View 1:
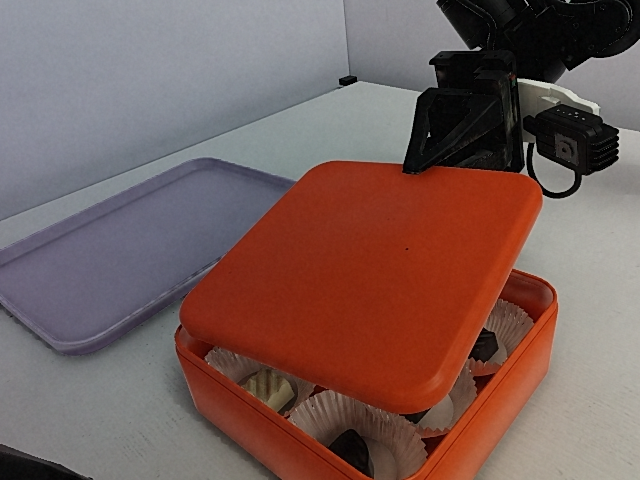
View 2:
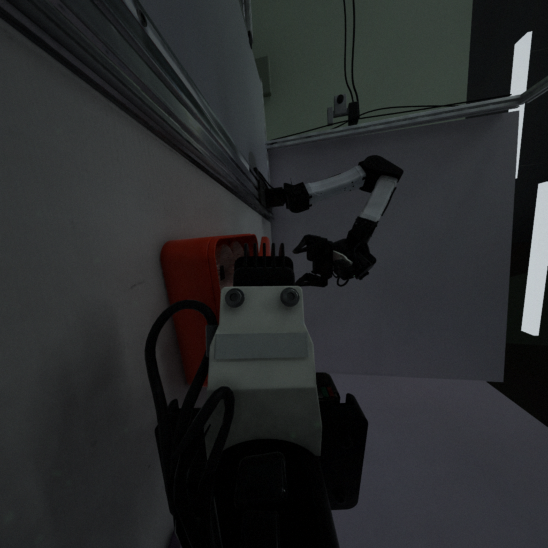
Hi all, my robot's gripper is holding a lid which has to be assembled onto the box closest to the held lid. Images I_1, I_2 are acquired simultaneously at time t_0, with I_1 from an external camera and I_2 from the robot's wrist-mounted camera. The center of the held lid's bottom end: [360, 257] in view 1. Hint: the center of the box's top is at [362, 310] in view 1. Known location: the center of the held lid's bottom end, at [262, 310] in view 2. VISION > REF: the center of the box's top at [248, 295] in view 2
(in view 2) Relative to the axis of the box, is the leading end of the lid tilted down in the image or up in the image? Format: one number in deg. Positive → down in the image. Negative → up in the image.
0
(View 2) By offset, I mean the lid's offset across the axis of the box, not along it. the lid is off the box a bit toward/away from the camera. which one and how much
toward, 12.4 mm
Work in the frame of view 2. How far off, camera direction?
12.4 mm too close to the camera.
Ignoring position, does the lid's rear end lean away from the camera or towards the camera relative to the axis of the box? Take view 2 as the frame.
away
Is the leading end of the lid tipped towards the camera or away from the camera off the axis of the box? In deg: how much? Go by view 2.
11 deg towards
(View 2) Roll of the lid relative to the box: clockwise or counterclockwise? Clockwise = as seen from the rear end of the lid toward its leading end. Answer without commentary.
counterclockwise
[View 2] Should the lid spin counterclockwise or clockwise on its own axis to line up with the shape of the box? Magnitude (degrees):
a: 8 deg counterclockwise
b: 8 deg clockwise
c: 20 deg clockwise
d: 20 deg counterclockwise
b
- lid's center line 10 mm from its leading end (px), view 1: [356, 245]
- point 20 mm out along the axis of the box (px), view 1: [360, 285]
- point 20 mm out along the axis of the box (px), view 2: [261, 295]
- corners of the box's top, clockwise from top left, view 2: [211, 237], [256, 233], [265, 322], [235, 396]
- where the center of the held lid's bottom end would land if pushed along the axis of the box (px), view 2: [246, 310]
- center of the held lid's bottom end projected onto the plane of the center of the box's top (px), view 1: [363, 286]
